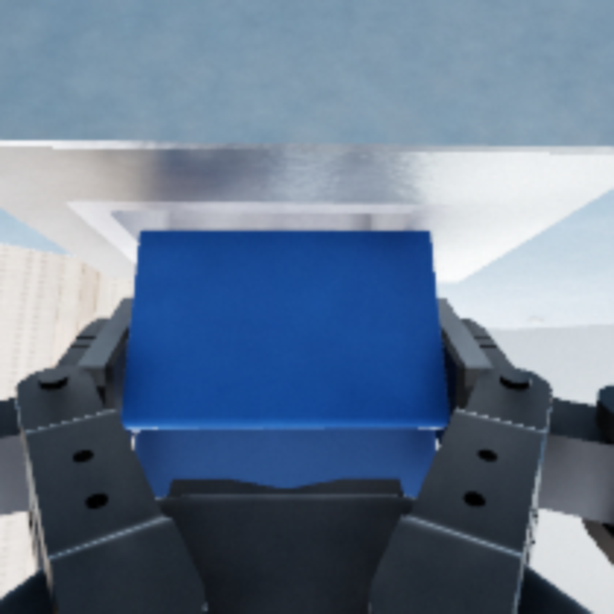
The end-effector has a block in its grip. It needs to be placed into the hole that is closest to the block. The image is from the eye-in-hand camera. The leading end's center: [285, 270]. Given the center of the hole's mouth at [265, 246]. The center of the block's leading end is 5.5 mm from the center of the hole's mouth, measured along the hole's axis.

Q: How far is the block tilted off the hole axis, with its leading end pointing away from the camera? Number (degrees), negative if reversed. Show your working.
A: If it were straight, the block would be seen about 80° from end-on
It's seen about 74° from end-on
Its rear end leans 80 - 74 = 6° toward the camera, so its leading end points away from the camera
Answer: 6
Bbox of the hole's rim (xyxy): [106, 210, 415, 270]
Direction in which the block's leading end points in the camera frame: [-0.01, -0.92, 0.40]
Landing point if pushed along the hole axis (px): [285, 249]
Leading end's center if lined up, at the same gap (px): [265, 267]
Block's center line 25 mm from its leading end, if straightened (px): [284, 370]
